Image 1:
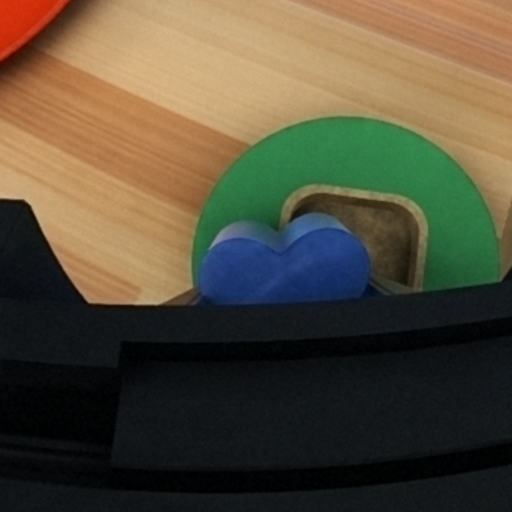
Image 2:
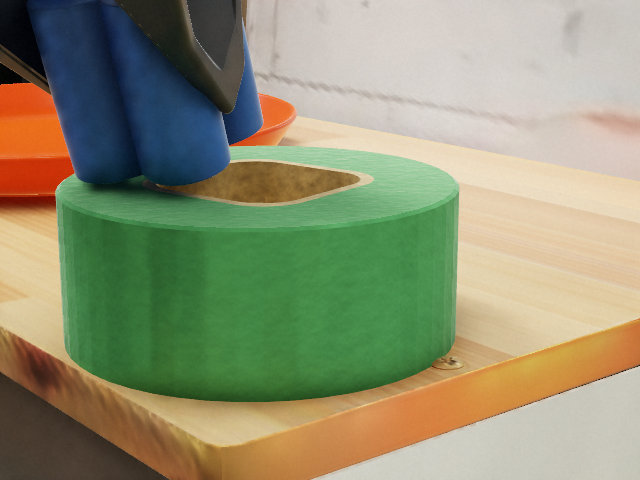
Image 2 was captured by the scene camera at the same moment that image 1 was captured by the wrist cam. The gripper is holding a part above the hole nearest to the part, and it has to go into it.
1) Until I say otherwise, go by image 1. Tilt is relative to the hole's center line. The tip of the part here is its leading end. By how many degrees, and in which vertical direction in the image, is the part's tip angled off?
17° up

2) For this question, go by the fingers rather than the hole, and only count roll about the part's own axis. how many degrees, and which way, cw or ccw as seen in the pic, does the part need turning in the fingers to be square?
3° cw

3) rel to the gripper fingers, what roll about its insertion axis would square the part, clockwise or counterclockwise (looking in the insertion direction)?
clockwise

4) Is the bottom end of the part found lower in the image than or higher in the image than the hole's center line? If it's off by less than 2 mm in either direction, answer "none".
lower

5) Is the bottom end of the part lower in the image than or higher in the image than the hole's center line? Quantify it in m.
lower, 0.0070 m

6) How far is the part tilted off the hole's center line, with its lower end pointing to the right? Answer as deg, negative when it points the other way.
1

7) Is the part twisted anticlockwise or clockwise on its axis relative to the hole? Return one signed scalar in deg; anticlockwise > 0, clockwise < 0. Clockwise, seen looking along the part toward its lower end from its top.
16

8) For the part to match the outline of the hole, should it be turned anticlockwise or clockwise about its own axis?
clockwise

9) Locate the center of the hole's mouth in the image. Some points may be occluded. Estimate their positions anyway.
[350, 260]

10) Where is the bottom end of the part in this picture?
[284, 282]

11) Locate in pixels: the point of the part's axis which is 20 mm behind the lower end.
[286, 297]

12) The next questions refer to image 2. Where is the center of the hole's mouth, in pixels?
[259, 180]

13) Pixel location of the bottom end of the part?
[170, 147]

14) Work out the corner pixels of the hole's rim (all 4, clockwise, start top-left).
[137, 184], [250, 158], [377, 177], [269, 207]

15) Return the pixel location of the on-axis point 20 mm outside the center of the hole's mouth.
[257, 90]

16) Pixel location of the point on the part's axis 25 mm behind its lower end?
[144, 41]

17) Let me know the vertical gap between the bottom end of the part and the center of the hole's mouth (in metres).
0.0070 m

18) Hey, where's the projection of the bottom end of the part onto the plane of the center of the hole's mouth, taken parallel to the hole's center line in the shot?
[171, 178]

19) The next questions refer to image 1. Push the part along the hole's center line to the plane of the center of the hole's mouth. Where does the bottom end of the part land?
[283, 285]
